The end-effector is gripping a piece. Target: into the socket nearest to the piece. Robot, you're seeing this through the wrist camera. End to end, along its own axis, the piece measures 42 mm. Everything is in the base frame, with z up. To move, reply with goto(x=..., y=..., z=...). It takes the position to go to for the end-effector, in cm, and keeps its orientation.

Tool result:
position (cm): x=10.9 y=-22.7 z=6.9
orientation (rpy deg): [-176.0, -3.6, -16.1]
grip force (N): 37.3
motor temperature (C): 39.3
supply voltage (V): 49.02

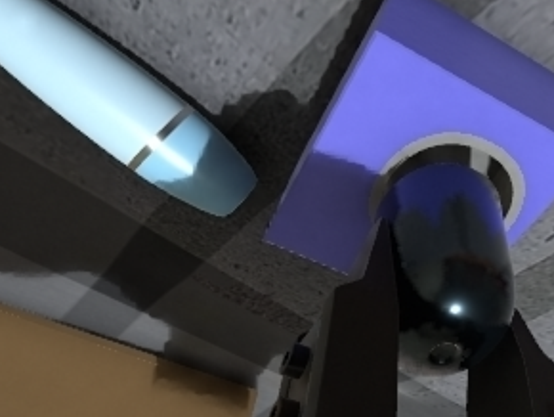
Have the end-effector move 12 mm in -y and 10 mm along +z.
goto(x=10.9, y=-23.9, z=7.9)

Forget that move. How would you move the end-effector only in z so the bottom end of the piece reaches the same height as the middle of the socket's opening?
goto(x=10.9, y=-22.7, z=6.1)
